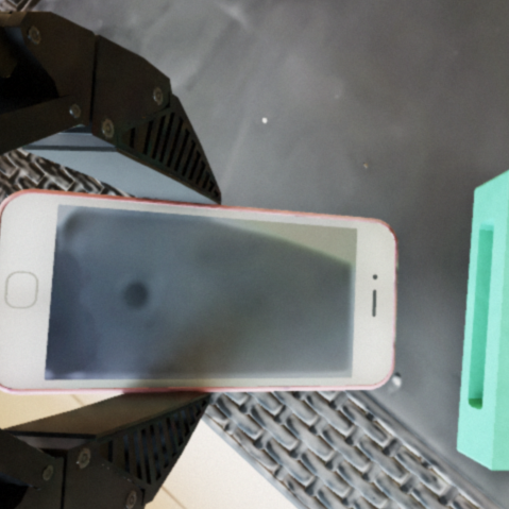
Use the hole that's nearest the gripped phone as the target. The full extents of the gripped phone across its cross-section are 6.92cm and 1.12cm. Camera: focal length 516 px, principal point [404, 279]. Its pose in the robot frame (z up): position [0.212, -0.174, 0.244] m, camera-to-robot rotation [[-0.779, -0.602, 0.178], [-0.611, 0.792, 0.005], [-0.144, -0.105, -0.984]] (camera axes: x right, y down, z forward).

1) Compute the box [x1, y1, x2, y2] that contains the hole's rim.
[467, 216, 494, 410]

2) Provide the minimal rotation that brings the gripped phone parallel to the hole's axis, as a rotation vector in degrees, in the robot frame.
[2, 0, -3]

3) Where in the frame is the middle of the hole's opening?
[480, 311]

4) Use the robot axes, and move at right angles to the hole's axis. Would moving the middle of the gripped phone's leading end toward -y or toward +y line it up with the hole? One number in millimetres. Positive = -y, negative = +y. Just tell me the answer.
7.1

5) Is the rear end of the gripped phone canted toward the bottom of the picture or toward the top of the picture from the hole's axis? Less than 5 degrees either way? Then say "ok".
ok

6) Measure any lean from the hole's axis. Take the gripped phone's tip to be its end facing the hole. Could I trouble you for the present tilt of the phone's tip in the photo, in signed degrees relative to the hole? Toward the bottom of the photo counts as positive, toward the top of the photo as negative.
-4°

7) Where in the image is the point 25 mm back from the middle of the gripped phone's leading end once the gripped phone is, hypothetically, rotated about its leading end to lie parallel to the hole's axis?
[335, 298]

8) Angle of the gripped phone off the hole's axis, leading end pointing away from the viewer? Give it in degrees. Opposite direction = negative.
0

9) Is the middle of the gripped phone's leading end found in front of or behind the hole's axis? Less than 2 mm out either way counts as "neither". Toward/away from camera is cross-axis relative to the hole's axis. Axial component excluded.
behind

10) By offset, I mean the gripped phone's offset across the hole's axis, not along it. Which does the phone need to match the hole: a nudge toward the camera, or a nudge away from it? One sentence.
It needs a nudge toward the camera.

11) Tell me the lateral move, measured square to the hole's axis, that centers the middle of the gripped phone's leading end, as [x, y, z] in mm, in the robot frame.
[-12.7, -7.1, 28.9]

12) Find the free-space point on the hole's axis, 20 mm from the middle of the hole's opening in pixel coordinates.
[430, 306]

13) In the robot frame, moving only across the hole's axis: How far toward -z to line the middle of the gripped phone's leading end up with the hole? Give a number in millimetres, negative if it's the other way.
-28.9

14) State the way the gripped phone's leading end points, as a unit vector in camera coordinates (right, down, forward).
[0.95, 0.05, 0.30]

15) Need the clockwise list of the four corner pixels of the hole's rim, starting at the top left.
[479, 222], [494, 216], [482, 410], [467, 405]

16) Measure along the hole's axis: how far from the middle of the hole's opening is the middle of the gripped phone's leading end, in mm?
23.7 mm

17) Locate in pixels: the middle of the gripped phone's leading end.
[394, 304]

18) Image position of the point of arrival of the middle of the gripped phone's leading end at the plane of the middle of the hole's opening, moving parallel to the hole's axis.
[447, 309]

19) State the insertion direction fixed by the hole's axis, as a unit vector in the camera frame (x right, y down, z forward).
[0.95, 0.11, 0.31]
